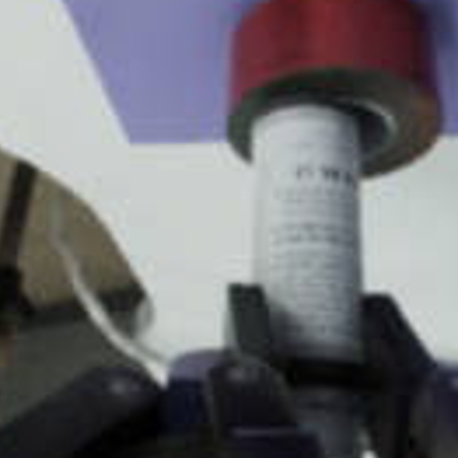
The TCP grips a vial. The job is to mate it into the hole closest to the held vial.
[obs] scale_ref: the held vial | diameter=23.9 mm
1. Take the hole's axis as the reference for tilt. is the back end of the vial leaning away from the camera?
yes
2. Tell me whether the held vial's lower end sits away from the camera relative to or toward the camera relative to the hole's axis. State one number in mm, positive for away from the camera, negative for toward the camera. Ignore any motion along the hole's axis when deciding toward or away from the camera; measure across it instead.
-9.5
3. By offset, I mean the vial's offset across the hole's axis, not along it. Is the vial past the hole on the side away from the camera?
No
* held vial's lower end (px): (304, 118)
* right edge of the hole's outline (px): (389, 132)
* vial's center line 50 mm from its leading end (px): (307, 327)
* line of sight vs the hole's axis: 58°
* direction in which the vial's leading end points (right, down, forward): [0.05, -0.93, 0.37]
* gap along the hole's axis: 1.8 mm
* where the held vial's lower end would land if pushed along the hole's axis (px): (304, 111)
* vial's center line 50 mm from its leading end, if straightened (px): (301, 323)
